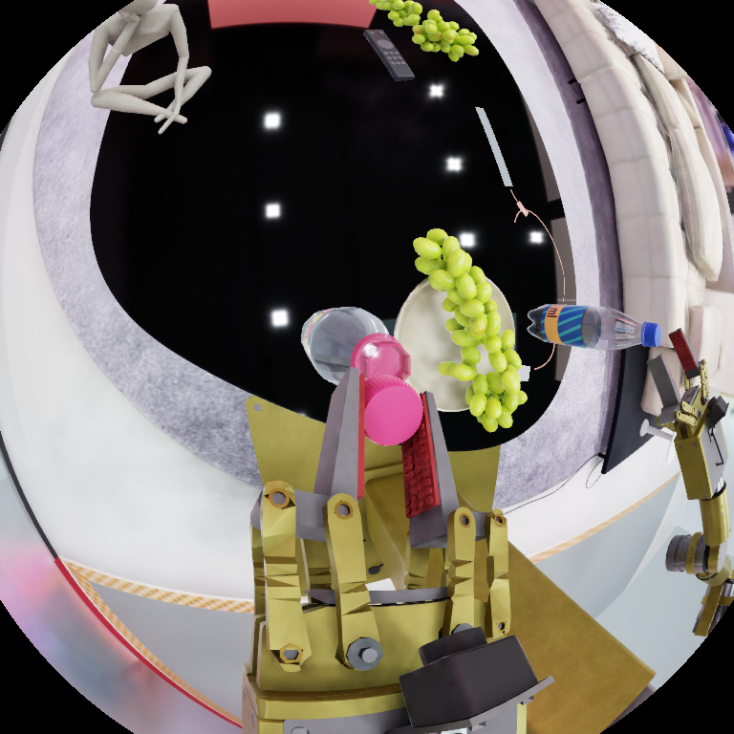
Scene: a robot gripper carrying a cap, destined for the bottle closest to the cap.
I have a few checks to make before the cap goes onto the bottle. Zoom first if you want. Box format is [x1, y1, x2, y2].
[280, 320, 490, 530]
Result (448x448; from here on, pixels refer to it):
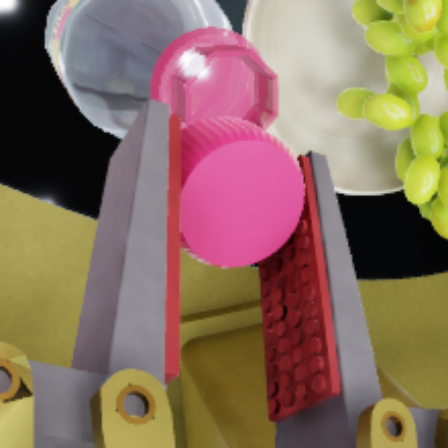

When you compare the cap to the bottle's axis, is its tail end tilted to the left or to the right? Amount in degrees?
0 degrees

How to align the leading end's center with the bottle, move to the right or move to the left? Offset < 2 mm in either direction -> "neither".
Right

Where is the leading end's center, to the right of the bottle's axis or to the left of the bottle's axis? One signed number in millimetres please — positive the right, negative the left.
-6.6

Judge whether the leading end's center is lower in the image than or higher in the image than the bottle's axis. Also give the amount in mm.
Lower, 16.7 mm

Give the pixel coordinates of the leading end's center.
(217, 182)

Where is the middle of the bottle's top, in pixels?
(232, 100)

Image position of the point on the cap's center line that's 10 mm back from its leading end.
(233, 196)

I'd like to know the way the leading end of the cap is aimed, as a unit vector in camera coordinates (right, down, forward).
[-0.27, -0.18, 0.95]

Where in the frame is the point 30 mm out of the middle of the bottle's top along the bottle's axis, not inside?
(286, 127)

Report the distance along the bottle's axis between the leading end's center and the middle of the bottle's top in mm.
9.0 mm

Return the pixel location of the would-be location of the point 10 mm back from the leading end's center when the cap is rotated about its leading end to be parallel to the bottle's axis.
(233, 195)

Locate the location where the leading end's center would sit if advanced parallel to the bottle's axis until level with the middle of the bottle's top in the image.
(205, 170)
